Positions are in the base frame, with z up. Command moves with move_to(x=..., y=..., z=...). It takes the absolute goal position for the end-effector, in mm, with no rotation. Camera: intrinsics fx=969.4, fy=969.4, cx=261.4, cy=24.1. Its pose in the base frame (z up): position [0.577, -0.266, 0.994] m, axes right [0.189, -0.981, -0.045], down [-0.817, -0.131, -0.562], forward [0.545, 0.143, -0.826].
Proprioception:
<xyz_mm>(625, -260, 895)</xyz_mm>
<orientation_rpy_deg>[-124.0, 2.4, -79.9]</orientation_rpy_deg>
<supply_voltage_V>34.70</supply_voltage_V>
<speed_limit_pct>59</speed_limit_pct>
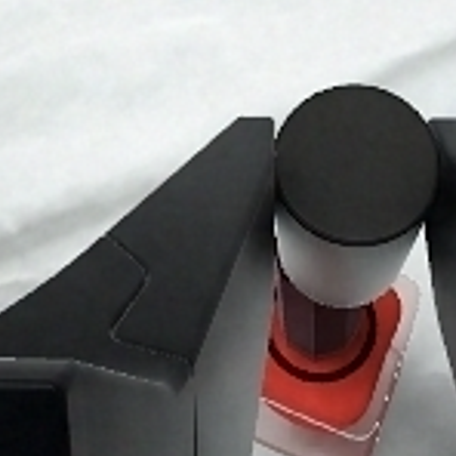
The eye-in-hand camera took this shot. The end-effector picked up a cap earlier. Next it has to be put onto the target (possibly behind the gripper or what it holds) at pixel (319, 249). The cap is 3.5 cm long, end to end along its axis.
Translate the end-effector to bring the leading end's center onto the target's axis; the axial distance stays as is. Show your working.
Now at (625, -260, 895)
Move by (-1, 3, 0)
x: 625 - 1 = 624
y: -260 + 3 = -257
z: 895 + 0 = 895
Answer: move_to(x=624, y=-257, z=895)
